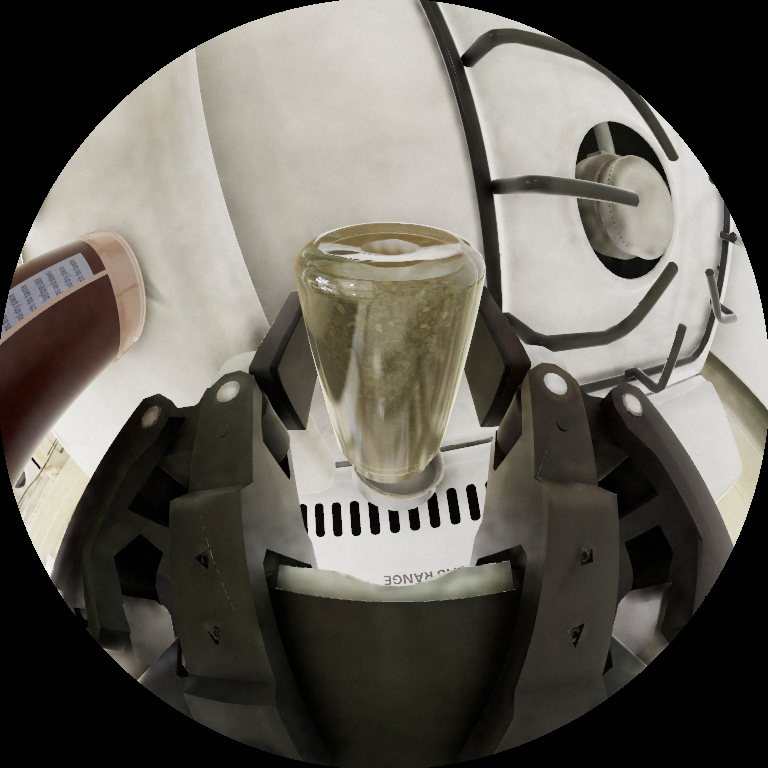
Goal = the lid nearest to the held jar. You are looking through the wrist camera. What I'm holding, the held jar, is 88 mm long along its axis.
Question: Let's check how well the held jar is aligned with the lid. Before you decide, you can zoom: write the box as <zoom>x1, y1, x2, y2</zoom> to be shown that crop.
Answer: <zoom>190, 140, 610, 560</zoom>
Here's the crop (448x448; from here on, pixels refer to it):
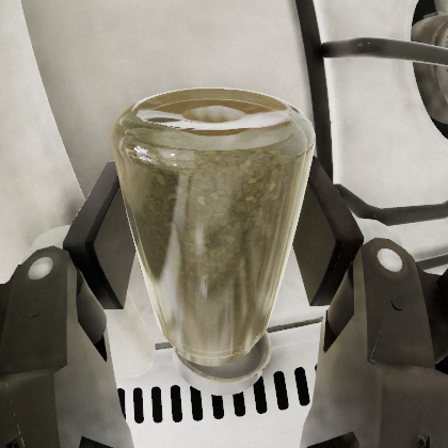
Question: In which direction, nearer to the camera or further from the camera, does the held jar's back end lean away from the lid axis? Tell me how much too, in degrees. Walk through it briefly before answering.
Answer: Leading end at [213, 323]
50 mm back along its center line: [213, 234]
If it were straight, that would be at [233, 217]
The difference has a component of 17.1 px nearer to the camera
At about 1.56 px/mm, that's 17.1 / 1.56 = 11.0 mm
Its back end leans asin(11.0 / 50) = 13° that way, so its leading end points further from the camera
=> Nearer, 13 degrees
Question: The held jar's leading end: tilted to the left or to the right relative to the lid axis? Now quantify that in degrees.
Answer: Right, 5 degrees
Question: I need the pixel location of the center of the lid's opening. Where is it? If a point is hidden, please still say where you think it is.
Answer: [223, 339]
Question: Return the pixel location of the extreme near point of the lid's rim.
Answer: [215, 377]
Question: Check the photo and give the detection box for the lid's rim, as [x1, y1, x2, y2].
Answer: [178, 307, 266, 377]
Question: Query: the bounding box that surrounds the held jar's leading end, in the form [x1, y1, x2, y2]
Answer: [165, 285, 260, 366]
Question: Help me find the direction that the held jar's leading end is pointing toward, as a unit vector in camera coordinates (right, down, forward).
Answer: [0.01, 0.68, 0.73]
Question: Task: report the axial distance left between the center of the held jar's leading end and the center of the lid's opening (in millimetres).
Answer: 11.0 mm
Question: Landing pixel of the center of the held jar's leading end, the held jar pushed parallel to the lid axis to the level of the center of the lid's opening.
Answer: [209, 338]
